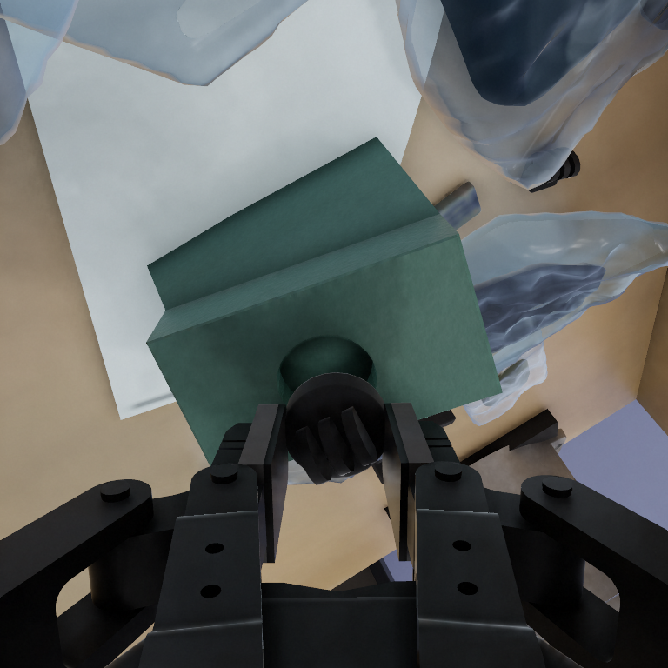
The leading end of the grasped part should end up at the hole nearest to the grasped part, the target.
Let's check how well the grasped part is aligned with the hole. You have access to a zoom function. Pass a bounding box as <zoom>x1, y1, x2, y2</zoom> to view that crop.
<zoom>250, 260, 460, 470</zoom>
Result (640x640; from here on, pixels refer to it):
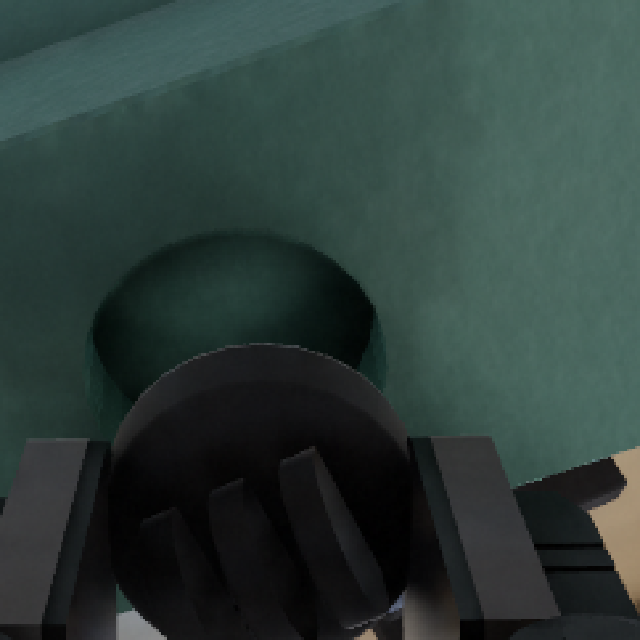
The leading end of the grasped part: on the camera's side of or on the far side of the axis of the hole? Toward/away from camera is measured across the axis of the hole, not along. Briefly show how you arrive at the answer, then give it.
Leading end at [261, 479], hole at [235, 370]
Gap along the axis ≈ 10.6 mm
Pushed straight in, it lands at [257, 420]
Its miss has a component of 51.5 px away from the camera
Scale that way ≈ 9.72 px/mm
Offset = 51.5 / 9.72 = 5.3 mm
Answer: Far side
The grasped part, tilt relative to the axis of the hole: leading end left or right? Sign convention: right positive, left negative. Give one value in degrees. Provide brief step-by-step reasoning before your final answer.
Leading end at [261, 479]
20 mm back along its center line: [265, 611]
If it were straight, that would be at [272, 612]
The difference has a component of 7.8 px left
At about 12.98 px/mm, that's 7.8 / 12.98 = 0.6 mm
Its back end leans asin(0.6 / 20) = 2° that way, so its leading end points right
Answer: 2
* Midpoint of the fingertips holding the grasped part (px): [259, 579]
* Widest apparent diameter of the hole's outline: 304 px
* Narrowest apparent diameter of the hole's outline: 271 px
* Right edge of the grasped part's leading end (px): [417, 470]
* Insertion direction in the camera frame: [-0.04, -0.39, 0.92]
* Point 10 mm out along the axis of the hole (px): [239, 423]
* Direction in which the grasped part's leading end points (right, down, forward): [-0.01, -0.38, 0.92]
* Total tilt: 2°
